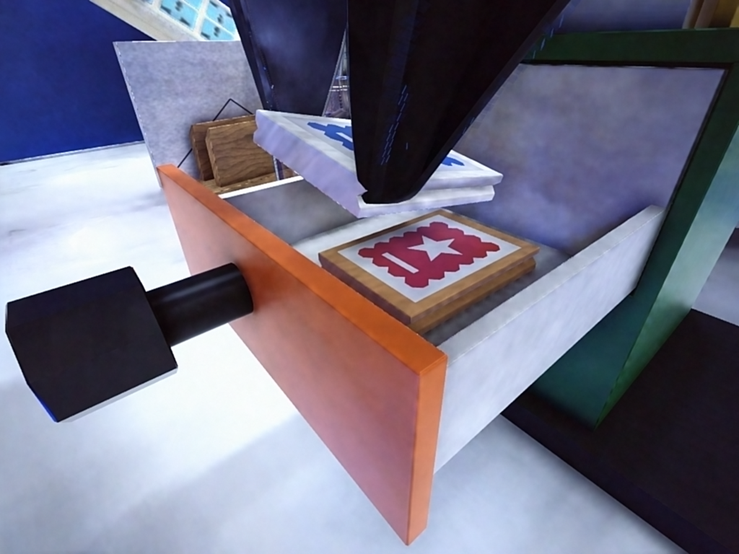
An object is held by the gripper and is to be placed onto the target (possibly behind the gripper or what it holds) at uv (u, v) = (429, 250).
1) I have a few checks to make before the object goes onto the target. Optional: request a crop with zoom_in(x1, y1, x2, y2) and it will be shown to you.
zoom_in(200, 0, 660, 460)
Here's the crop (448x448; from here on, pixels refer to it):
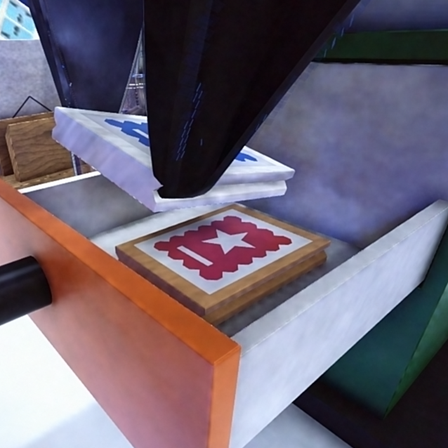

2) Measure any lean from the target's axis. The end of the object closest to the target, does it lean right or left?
It leans left.

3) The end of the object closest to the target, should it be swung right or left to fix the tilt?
It should be swung right.

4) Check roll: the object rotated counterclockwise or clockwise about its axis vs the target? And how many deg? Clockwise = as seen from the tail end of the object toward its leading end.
counterclockwise, 6°

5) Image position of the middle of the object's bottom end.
[176, 169]

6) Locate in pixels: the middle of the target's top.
[223, 243]

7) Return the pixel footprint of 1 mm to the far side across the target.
2.0

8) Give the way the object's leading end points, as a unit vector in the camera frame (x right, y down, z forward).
[-0.27, 0.81, 0.52]

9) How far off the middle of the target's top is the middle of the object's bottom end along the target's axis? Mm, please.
18 mm

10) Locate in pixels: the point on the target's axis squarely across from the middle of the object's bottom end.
[229, 168]

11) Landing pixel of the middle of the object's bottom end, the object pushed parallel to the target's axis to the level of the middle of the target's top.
[176, 243]
